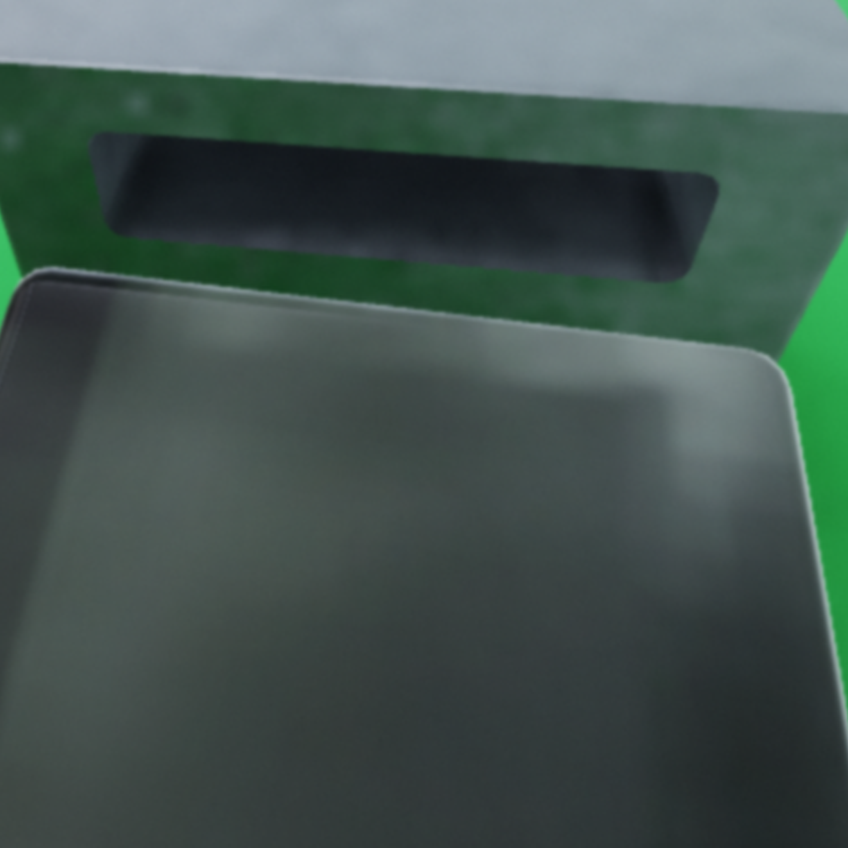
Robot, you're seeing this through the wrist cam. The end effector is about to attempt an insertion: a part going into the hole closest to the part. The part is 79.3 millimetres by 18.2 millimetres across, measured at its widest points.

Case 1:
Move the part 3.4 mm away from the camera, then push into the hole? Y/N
No. Swing the part's back end 18 degrees towards the camera, pivoting on its leading end. Then make that move, and push it straight in.
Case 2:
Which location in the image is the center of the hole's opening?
[387, 208]
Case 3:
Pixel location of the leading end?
[381, 329]
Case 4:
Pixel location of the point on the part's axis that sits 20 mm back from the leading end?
[363, 523]
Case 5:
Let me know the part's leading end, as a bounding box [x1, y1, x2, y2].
[25, 256, 782, 397]
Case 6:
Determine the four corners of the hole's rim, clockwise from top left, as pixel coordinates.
[83, 130], [726, 174], [684, 284], [107, 236]
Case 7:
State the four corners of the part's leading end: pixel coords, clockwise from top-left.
[25, 256], [782, 344], [718, 397], [68, 317]
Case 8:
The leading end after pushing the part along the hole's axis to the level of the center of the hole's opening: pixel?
[392, 189]
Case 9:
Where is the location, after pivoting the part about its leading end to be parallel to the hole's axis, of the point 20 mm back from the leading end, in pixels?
[368, 501]
